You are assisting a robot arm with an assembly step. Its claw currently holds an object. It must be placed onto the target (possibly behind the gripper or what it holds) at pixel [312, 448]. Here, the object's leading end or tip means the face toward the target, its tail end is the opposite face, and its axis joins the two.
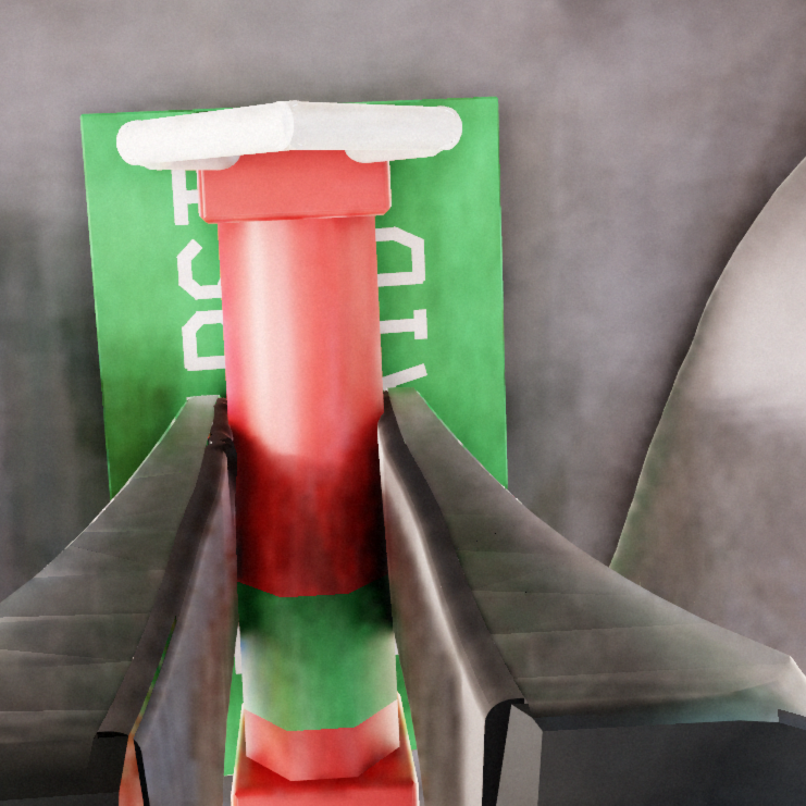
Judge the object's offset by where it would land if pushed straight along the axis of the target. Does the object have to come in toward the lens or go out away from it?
out
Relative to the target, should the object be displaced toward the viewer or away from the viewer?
Away from the viewer
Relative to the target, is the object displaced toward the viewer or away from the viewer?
Toward the viewer
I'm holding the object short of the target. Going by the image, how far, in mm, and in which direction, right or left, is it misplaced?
1 mm, left
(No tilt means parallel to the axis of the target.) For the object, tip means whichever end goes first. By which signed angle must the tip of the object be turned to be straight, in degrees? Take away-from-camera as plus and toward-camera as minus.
-6.0°
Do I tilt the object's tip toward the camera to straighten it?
Yes.
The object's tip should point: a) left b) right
a
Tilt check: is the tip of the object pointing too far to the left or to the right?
right
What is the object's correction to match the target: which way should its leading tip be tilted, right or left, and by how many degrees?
Left, 4.5 degrees
